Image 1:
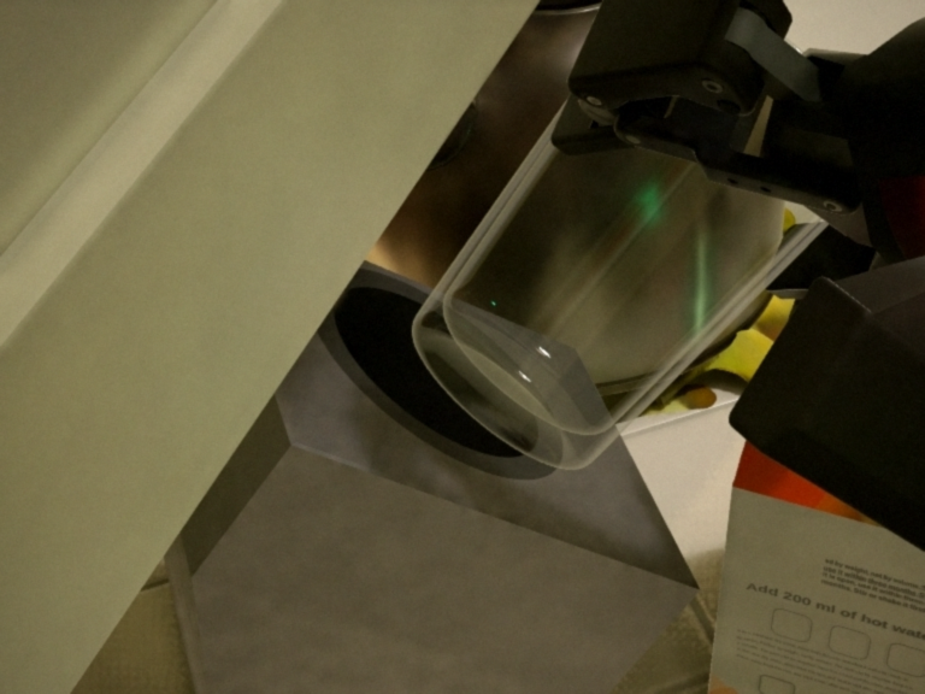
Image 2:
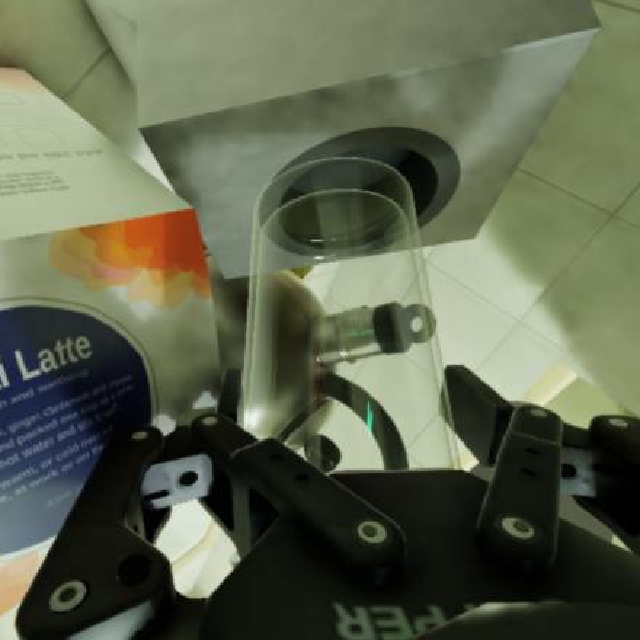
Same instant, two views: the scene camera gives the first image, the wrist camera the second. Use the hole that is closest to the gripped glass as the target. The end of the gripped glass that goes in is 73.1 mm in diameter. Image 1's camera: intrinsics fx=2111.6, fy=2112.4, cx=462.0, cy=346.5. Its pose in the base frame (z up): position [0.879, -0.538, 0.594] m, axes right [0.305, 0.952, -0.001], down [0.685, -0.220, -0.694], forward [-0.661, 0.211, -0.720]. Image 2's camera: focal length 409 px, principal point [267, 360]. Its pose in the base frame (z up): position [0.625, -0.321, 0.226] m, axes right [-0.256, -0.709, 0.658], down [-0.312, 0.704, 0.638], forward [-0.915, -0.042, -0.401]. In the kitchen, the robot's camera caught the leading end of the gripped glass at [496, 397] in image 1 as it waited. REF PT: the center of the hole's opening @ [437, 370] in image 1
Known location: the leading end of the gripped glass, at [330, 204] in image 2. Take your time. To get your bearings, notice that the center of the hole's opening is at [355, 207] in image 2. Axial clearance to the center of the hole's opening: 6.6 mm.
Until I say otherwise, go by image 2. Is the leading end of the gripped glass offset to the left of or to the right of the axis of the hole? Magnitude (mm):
Left, 10.9 mm
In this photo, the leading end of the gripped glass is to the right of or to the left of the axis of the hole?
Left
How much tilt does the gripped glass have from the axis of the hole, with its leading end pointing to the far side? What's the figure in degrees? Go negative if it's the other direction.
-4
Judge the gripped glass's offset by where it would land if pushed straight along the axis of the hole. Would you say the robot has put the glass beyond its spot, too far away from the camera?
No
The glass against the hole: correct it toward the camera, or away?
away
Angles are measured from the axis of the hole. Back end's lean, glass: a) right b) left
b
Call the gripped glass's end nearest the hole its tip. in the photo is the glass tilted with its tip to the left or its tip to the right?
right
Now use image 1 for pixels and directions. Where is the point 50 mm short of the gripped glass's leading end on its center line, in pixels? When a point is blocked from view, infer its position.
[600, 272]
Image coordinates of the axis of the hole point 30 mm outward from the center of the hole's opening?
[494, 297]
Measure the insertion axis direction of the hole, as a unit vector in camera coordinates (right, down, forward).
[-0.57, 0.73, 0.39]
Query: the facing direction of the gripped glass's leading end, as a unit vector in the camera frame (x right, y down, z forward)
[-0.61, 0.74, 0.28]
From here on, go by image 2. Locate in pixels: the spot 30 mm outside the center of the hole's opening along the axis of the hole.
[365, 262]
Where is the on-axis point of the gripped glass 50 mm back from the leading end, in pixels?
[336, 311]
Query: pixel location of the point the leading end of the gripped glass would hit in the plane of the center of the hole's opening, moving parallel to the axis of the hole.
[328, 191]
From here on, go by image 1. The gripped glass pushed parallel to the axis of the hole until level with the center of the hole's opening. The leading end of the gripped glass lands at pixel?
[484, 413]
